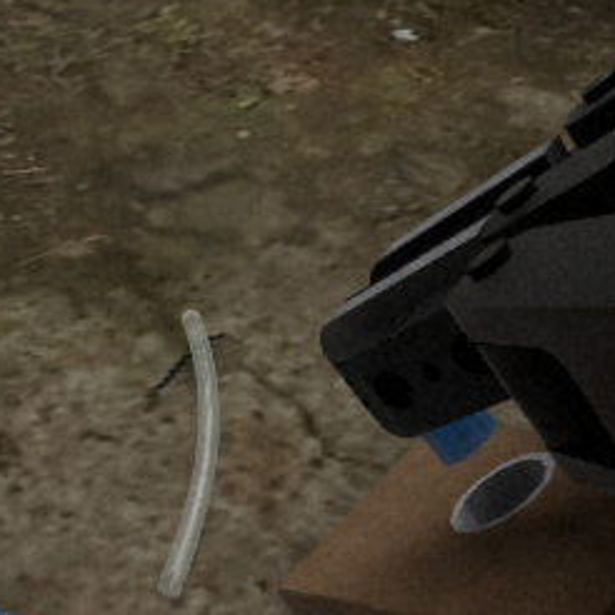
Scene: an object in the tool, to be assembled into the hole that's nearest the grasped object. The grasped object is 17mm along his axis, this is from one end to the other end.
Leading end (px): (471, 443)
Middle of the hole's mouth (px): (501, 492)
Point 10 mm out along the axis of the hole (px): (471, 446)
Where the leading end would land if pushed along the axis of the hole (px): (498, 485)
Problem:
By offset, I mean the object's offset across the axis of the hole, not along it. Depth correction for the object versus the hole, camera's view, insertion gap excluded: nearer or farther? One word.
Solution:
nearer
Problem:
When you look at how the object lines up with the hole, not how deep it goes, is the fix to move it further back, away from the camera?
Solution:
No
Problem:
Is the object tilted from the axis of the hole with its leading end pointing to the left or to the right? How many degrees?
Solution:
6 degrees right
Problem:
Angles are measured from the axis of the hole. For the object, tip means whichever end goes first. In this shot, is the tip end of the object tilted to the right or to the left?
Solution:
It's tilted to the right.
